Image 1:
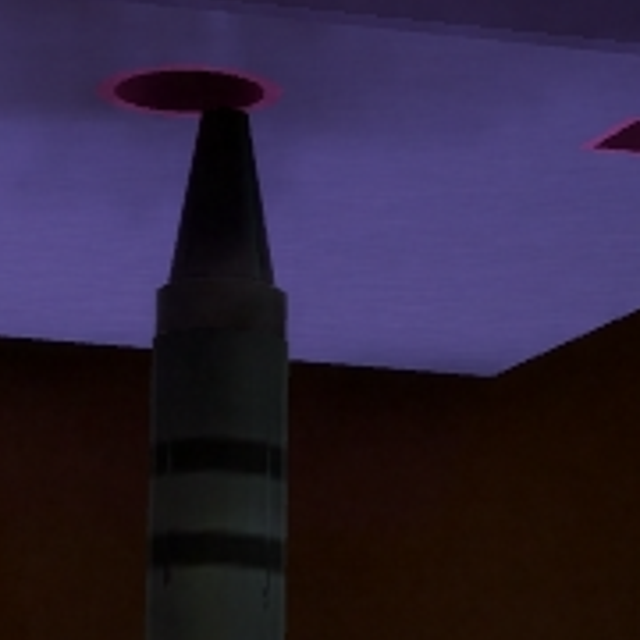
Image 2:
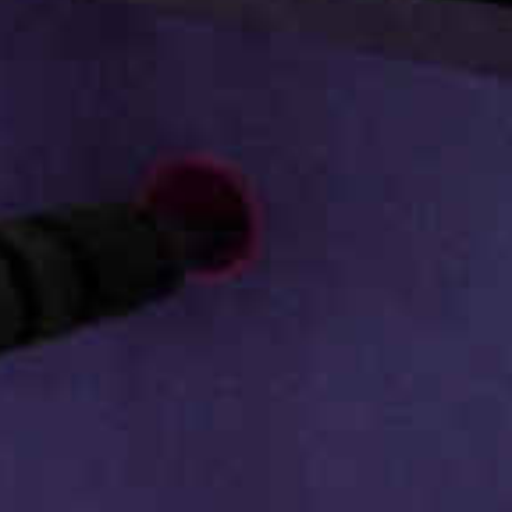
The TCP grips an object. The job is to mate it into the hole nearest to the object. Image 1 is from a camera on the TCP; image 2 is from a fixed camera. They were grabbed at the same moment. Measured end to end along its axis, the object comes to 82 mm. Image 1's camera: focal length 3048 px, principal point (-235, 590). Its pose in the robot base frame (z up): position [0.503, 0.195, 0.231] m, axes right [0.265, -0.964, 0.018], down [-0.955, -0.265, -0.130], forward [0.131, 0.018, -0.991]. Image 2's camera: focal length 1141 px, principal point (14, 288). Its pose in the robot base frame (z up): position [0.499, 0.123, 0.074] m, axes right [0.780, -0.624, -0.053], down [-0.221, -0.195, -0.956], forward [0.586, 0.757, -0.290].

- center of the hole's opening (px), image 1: (189, 92)
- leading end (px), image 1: (225, 106)
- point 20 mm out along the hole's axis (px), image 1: (181, 417)
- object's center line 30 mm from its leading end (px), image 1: (215, 588)
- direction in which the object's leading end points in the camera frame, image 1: [0.05, -0.97, 0.22]
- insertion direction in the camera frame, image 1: [0.04, -0.99, 0.13]
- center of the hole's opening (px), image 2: (198, 220)
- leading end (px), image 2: (221, 233)
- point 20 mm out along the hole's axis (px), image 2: (42, 287)
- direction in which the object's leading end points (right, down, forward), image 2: [0.63, -0.17, 0.76]
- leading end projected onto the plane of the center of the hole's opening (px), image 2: (225, 232)
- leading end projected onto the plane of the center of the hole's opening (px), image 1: (225, 97)
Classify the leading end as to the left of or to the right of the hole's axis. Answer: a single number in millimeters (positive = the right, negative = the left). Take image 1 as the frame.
2
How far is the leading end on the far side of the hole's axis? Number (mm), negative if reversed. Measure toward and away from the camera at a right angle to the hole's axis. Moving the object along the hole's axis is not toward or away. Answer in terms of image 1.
1
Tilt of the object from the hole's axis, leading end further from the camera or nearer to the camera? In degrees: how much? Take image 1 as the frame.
further, 5 degrees
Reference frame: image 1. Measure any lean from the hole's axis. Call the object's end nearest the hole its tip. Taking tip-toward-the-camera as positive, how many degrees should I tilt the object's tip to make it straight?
5 degrees
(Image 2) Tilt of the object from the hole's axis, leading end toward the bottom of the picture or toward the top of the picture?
down
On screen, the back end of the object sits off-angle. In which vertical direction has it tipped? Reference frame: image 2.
Up
